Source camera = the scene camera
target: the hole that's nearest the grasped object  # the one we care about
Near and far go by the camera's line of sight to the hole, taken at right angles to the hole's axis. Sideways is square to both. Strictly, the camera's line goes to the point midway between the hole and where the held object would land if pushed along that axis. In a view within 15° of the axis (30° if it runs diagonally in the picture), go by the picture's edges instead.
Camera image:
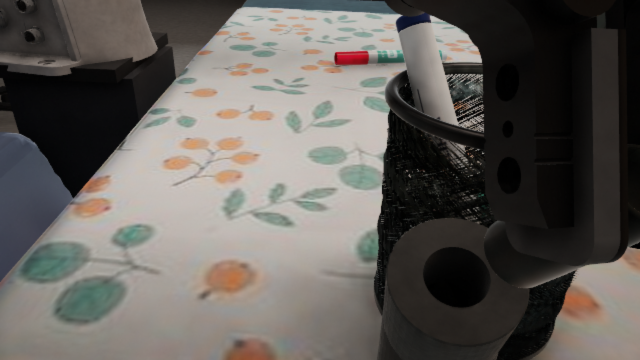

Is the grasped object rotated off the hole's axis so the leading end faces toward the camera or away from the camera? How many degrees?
away, 0.5°

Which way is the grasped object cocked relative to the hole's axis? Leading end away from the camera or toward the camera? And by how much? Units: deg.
away, 0.5°

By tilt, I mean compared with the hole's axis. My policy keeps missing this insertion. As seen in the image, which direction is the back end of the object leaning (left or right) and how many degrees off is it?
Right, 19.7 degrees

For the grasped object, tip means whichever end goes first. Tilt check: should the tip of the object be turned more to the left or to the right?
right

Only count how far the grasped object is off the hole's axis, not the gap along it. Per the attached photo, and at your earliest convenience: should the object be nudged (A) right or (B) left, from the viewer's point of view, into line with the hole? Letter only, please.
B
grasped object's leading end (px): (516, 252)
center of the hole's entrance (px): (456, 276)
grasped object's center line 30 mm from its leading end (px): (608, 204)
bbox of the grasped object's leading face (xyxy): [483, 219, 548, 288]
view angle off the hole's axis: 27.4°
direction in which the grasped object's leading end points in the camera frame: [-0.21, 0.43, 0.88]
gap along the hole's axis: 18 mm
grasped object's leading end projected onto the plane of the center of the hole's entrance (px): (499, 283)
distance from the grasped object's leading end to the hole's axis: 11 mm
